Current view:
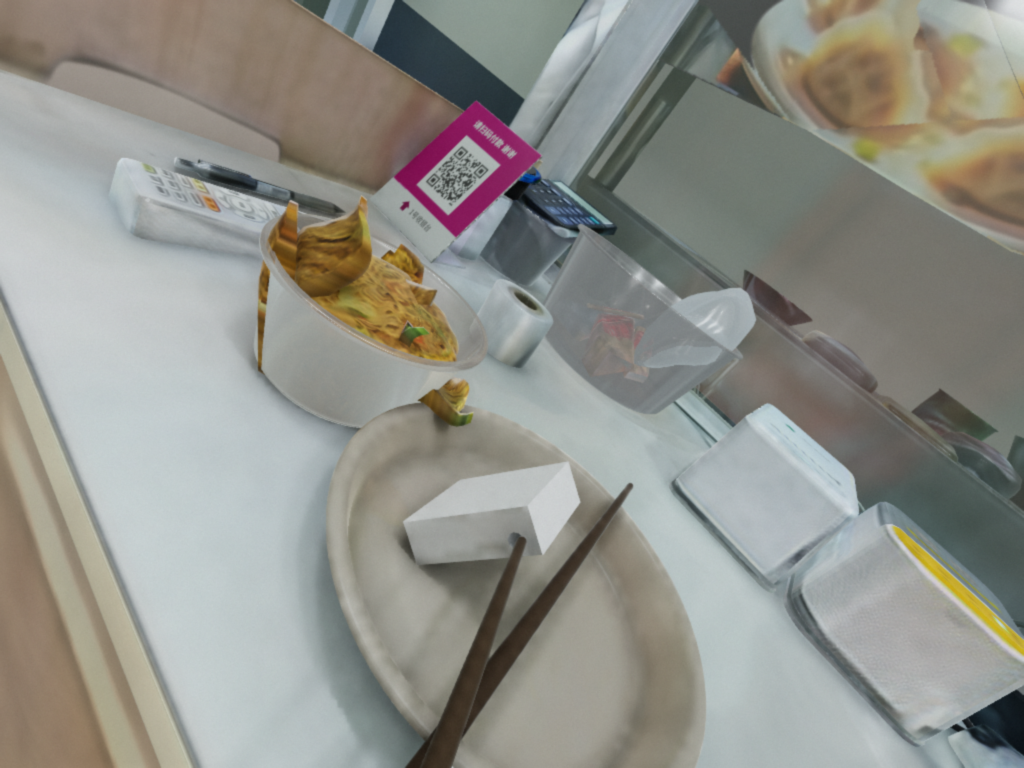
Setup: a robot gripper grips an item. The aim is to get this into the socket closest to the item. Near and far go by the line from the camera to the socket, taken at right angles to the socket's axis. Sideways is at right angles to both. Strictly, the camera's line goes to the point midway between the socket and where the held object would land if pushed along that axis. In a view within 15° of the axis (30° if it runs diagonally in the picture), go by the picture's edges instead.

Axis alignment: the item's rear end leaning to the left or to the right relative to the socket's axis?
right
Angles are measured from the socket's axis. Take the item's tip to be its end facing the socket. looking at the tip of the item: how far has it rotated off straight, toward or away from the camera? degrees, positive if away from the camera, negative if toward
+7°
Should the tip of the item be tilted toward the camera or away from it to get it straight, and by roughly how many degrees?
Toward the camera, 7°
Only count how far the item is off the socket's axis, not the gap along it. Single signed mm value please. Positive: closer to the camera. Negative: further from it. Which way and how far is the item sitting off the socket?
4
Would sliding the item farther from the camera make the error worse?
No
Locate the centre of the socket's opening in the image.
(515, 540)
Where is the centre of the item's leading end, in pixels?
(522, 539)
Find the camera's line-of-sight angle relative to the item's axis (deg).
31
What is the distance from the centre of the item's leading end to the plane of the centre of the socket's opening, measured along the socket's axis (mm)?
2
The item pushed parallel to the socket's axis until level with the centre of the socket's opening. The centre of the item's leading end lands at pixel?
(524, 537)
